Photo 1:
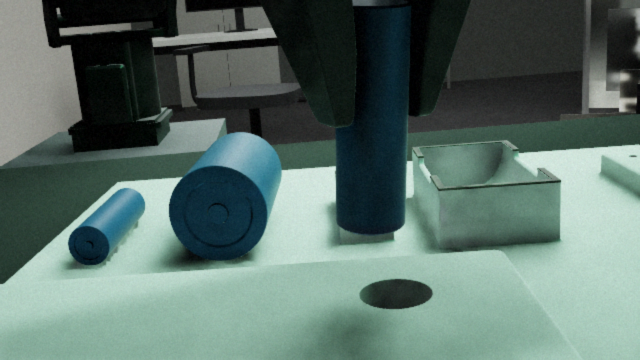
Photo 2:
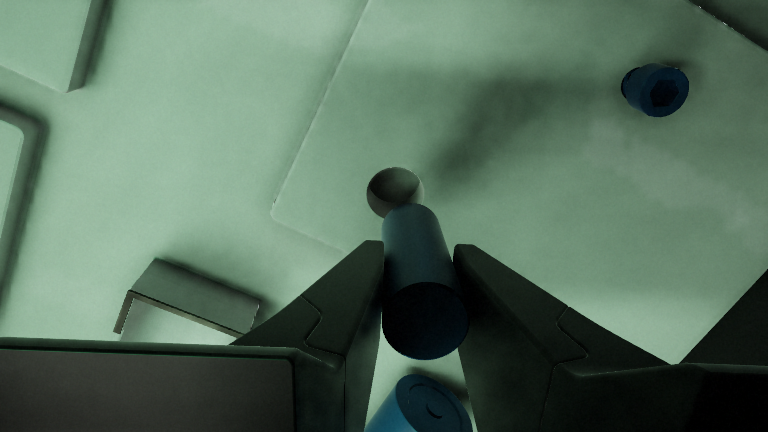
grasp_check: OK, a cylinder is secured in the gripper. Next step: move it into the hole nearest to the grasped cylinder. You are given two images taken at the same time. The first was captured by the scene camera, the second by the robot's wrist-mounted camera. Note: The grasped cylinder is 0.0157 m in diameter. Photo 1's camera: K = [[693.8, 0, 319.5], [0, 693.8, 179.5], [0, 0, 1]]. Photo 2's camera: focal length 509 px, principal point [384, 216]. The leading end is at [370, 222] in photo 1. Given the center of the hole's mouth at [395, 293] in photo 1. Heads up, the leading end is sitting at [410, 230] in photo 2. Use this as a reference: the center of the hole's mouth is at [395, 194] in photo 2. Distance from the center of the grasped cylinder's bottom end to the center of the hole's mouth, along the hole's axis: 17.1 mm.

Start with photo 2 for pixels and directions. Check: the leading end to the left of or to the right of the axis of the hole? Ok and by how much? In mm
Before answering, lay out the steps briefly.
Leading end at [410, 230], hole at [395, 194]
Gap along the axis ≈ 17.1 mm
Pushed straight in, it lands at [407, 205]
Its miss has a component of 10.4 px to the right
Scale that way ≈ 3.36 px/mm
Offset = 10.4 / 3.36 = 3.1 mm
So: right, 3.1 mm

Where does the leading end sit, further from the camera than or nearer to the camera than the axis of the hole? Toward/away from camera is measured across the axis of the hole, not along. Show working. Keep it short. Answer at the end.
Photo 2: leading end at [410, 230], hole at [395, 194]
Photo 1: leading end at [370, 222], hole at [395, 293]
Let g be the gap along the axis, d the offset away from photo 2's camera, and s the offset to the right in photo 2
s ≈ 3.1 mm
In photo 2 it looks 10.0 mm out along the axis: 0.37 g + 0.93 d - 0.03 s = 10.0
In photo 1 it looks 16.1 mm out along the axis: 0.91 g + 0.31 d - 0.26 s = 16.1
Solving: g = 17.2 mm, d = 4.0 mm
So: further

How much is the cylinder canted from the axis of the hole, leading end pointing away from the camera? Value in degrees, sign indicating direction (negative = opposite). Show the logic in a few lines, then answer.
If it were straight, the cylinder would be seen about 26° from end-on
It's seen about 20° from end-on
Its back end leans 26 - 20 = 6° nearer to the camera, so its leading end points further from the camera
So: 6

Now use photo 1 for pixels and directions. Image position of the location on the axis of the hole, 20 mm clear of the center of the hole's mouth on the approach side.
[391, 210]

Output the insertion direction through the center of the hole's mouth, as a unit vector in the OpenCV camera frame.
[0.07, 0.97, 0.25]

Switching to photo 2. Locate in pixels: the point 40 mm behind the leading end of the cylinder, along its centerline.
[422, 299]

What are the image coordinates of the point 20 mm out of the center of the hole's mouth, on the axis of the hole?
[397, 223]

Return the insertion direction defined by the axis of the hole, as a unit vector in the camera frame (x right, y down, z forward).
[-0.01, -0.41, 0.91]

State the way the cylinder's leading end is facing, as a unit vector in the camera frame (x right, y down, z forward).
[-0.01, -0.31, 0.95]

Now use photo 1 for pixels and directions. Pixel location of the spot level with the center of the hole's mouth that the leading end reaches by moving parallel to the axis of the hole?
[374, 291]
